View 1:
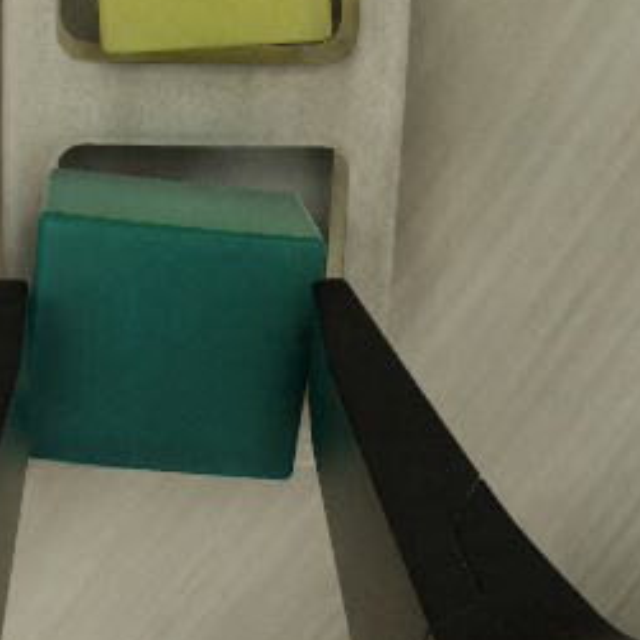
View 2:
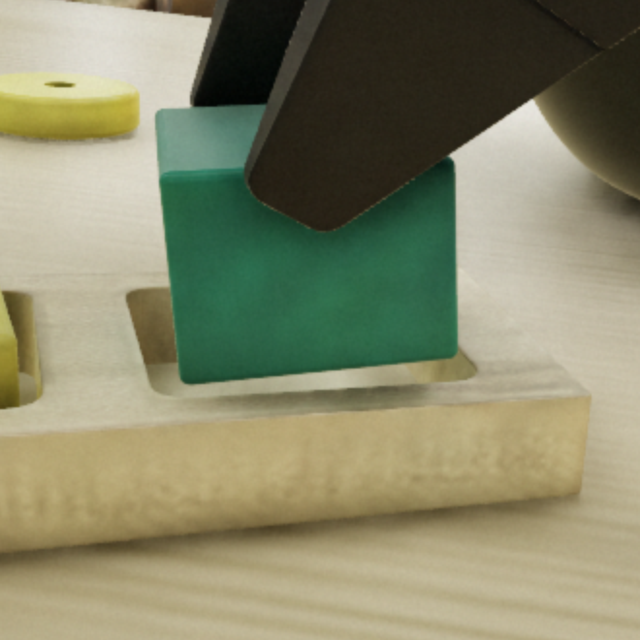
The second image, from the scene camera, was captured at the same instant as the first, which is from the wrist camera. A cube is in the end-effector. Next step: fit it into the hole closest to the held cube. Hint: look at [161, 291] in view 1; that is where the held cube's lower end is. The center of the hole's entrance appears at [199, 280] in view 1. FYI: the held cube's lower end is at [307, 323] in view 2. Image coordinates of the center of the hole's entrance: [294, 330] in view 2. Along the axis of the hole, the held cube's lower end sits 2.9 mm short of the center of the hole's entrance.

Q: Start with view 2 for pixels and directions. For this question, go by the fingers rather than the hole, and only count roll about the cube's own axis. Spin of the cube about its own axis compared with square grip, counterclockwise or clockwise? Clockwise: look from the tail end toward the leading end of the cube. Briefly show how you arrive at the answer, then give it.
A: Across its leading end, its midline runs from [176, 335] to [432, 312]
Square in the fingers, that would run from [177, 340] to [428, 307]
So it's rolled about 6° clockwise
=> clockwise
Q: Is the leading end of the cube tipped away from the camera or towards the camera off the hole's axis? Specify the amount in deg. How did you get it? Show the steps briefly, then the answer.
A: If it were straight, the cube would be seen about 70° from end-on
It's seen about 69° from end-on
Its tail end leans 70 - 69 = 1° towards the camera, so its leading end points away from the camera
=> away, 1°
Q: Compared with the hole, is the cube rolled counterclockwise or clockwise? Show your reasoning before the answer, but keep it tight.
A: Across its leading end, its midline runs from [176, 335] to [432, 312]
Matched to the hole, that would run from [177, 339] to [429, 308]
So it's rolled about 5° clockwise
=> clockwise
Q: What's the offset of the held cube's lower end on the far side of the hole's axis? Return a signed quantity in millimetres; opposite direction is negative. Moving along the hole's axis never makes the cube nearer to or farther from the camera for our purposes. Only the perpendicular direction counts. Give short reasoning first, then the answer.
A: View 2: leading end at [307, 323], hole at [294, 330]
View 1: leading end at [161, 291], hole at [199, 280]
Let g be the gap along the axis, d the offset away from view 2's camera, and s the offset to the right in view 2
s ≈ 1.6 mm
In view 2 it looks 1.0 mm out along the axis: 0.94 g + 0.34 d = 1.0
In view 1 it looks -5.3 mm across the axis (right is positive): 0.92 d - 0.39 s = -5.3
Solving: g = 2.9 mm, d = -5.1 mm
=> -5.1
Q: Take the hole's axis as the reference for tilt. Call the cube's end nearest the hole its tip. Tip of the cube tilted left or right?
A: Right
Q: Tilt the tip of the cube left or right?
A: Left
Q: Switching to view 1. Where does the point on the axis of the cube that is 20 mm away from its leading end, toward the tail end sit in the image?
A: [167, 342]
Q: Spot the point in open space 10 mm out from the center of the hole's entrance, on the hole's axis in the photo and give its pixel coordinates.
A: [204, 309]
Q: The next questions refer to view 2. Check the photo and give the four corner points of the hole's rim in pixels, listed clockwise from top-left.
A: [122, 287], [400, 279], [487, 379], [153, 399]
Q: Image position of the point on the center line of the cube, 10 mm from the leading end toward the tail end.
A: [303, 248]
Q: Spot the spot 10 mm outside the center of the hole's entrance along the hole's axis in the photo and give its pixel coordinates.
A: [296, 257]
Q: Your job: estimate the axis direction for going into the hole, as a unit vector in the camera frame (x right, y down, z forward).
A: [-0.10, 0.94, 0.34]
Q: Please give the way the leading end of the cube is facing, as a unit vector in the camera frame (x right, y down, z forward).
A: [-0.02, 0.92, 0.38]
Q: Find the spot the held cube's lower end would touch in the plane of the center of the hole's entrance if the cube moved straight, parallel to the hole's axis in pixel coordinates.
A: [307, 344]
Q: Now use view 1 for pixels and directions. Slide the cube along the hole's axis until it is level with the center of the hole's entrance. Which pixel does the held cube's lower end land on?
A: [160, 283]
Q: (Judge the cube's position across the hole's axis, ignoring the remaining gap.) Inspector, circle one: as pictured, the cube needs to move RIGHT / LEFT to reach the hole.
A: Right
